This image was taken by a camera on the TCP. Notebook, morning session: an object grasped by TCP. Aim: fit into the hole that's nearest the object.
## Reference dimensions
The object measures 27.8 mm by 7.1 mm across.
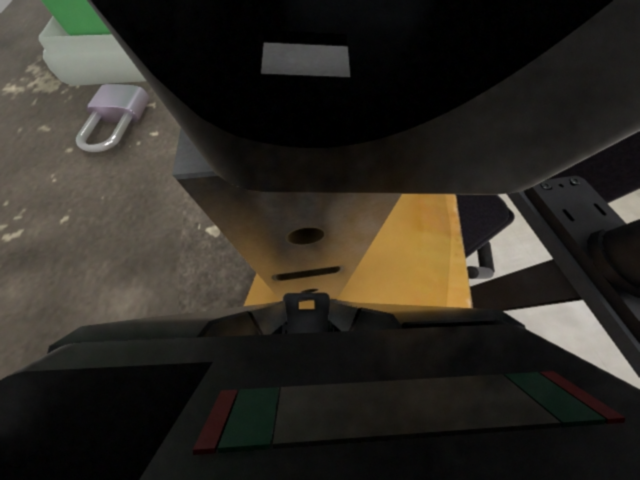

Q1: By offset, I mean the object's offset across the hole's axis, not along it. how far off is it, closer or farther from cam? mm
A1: farther, 8 mm
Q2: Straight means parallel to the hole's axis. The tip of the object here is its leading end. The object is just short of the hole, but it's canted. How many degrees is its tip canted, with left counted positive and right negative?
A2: -6°
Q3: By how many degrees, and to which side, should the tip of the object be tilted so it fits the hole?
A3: 6° to the left
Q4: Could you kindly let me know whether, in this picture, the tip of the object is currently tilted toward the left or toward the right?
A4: The tip is tilted toward the right.
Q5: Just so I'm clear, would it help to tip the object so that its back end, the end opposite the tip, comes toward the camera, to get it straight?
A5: Yes
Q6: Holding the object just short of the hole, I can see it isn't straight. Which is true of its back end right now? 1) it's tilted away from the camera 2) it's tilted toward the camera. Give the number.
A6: 1
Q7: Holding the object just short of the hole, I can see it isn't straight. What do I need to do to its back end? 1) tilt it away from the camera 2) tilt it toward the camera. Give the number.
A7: 2
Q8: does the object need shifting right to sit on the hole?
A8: yes
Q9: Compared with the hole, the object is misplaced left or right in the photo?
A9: Left
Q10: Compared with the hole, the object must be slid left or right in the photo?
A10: Right
